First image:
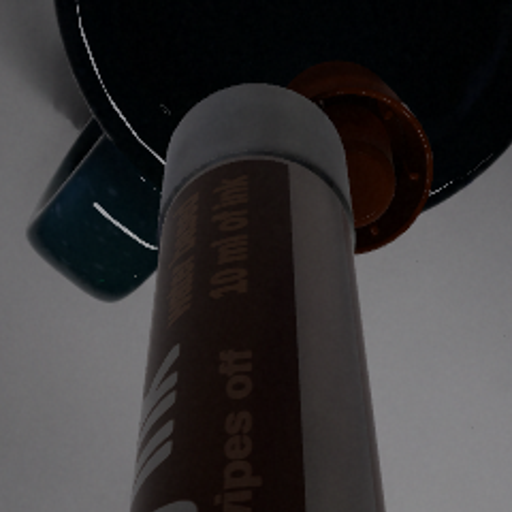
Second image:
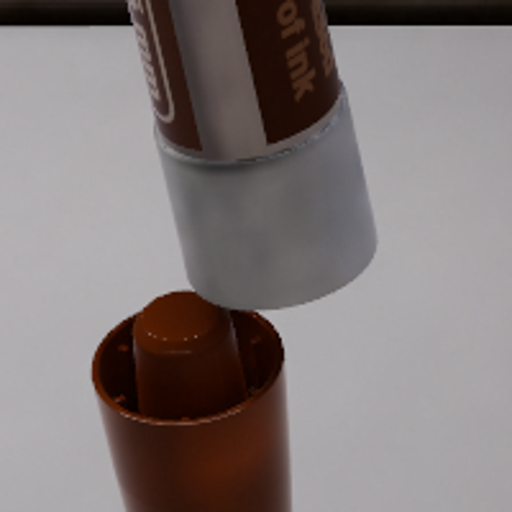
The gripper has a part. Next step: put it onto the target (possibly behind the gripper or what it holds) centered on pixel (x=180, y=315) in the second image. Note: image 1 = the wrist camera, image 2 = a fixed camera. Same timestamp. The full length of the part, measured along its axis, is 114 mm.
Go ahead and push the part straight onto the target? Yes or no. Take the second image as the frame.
No. Tilt the part's rear end 4° right and 8° towards the camera, pivoting on its leading end. Move the part 10.0 mm left and 2.1 mm towards the camera. Then guide it straight on.
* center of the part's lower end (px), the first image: (255,170)
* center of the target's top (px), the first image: (351,188)
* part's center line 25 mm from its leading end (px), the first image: (256,292)
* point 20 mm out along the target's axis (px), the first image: (365,248)
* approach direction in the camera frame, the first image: [0.00, -0.48, 0.88]
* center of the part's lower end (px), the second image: (282,258)
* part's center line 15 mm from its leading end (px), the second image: (252,120)
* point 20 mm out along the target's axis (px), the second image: (156,146)
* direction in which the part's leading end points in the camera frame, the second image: [0.20, 0.84, 0.50]
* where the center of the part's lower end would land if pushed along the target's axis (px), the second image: (286,286)
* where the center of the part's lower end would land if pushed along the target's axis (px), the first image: (255,161)
